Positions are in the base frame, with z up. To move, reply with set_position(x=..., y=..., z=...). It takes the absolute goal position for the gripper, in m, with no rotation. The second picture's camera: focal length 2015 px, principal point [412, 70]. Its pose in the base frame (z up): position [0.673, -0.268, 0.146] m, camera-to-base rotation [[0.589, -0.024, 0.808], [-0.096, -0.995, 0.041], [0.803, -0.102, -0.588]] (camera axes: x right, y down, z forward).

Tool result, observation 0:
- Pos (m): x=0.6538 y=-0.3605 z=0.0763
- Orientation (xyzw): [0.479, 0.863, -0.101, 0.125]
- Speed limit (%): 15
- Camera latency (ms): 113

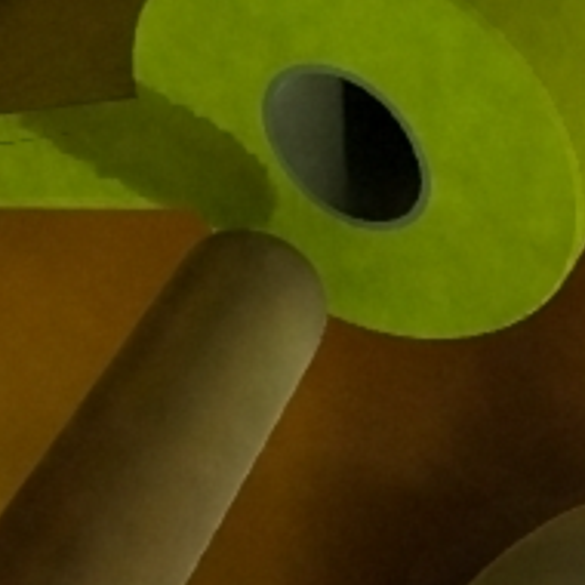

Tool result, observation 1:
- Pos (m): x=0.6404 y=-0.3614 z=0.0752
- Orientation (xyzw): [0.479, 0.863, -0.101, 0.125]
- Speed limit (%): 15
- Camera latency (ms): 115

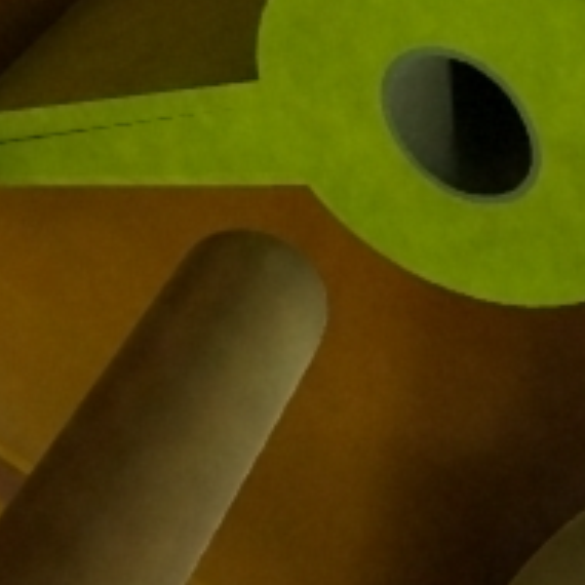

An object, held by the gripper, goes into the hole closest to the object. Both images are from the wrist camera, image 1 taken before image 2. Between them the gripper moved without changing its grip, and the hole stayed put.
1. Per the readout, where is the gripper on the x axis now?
0.6404 m
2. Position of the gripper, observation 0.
x=0.6538 y=-0.3605 z=0.0763
